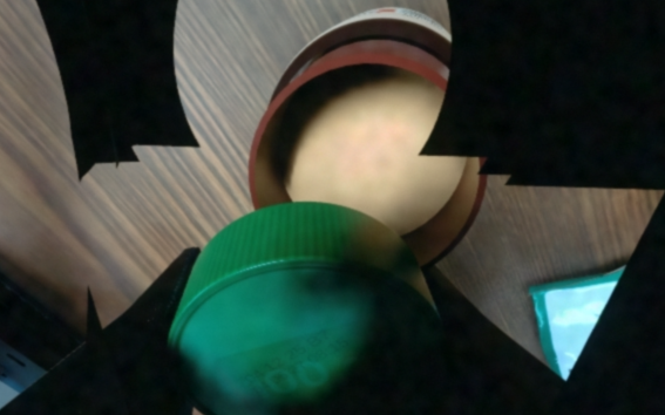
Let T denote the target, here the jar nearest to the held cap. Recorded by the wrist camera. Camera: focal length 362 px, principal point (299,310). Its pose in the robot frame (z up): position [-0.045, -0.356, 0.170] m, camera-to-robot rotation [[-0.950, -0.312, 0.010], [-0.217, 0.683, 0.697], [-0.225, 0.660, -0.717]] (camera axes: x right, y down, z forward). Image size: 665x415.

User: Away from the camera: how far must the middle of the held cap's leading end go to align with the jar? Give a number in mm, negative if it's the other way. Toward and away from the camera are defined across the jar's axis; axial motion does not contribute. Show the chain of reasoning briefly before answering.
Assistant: Leading end at (305,311), jar at (358,193)
Gap along the axis ≈ 12.6 mm
Pushed straight on, it lands at (314,285)
Its miss has a component of 98.6 px farther from the camera
Scale that way ≈ 2.99 px/mm
Offset = 98.6 / 2.99 = 33.0 mm
Answer: -33.0
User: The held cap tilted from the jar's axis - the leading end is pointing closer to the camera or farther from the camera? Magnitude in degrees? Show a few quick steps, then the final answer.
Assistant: Leading end at (305,311)
20 mm back along its center line: (306,362)
If it were straight, that would be at (289,362)
The difference has a component of 3.7 px closer to the camera
At about 2.45 px/mm, that's 3.7 / 2.45 = 1.5 mm
Its rear end leans asin(1.5 / 20) = 4° that way, so its leading end points farther from the camera
Answer: Farther, 4°
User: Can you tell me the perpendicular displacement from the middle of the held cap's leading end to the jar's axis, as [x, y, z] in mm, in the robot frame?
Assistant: [-3.4, -33.2, 0.0]
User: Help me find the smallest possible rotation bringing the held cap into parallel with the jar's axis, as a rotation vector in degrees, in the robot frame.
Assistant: [-5, 12, 0]
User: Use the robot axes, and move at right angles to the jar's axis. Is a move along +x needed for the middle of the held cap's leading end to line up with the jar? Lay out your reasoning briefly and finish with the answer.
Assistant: Move right ≈ 4.8 mm, along [-1.00, -0.04, 0.00]
Move farther from the camera ≈ -33.0 mm, along [-0.04, 1.00, 0.00]
x: 4.8 × -1.0 + -33.0 × -0.04 = -3.5 mm
Answer: No
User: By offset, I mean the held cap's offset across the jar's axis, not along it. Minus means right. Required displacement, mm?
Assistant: -4.8 mm
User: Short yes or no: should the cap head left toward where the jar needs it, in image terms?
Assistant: No
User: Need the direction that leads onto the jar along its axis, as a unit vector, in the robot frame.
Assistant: [0.00, 0.00, -1.00]
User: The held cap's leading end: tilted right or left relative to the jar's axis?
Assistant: Left
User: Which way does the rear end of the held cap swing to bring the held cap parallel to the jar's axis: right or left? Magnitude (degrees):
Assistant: Left, 12°
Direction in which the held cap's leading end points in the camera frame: [0.01, -0.65, 0.76]
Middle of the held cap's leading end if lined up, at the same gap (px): (352,217)
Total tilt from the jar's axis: 13°
